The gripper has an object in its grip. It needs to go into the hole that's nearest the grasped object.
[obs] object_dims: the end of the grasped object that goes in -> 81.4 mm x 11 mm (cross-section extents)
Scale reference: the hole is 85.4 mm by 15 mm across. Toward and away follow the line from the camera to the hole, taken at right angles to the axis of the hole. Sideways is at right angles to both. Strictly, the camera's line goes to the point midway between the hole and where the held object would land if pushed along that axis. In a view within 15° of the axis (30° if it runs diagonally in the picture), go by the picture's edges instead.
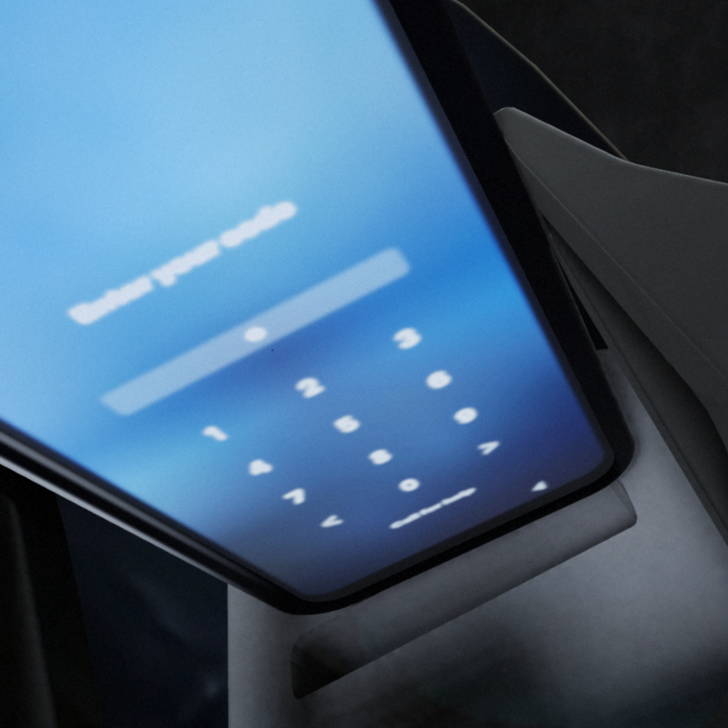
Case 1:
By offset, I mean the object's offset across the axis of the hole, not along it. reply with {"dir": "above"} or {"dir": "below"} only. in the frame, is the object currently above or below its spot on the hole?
{"dir": "above"}
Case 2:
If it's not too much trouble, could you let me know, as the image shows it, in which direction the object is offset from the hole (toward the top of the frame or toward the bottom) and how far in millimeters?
Toward the top of the frame, 10.5 mm
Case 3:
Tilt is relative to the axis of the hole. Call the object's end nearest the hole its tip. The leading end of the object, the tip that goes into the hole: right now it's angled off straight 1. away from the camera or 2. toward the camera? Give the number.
1
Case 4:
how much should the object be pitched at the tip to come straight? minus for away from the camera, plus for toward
+14°
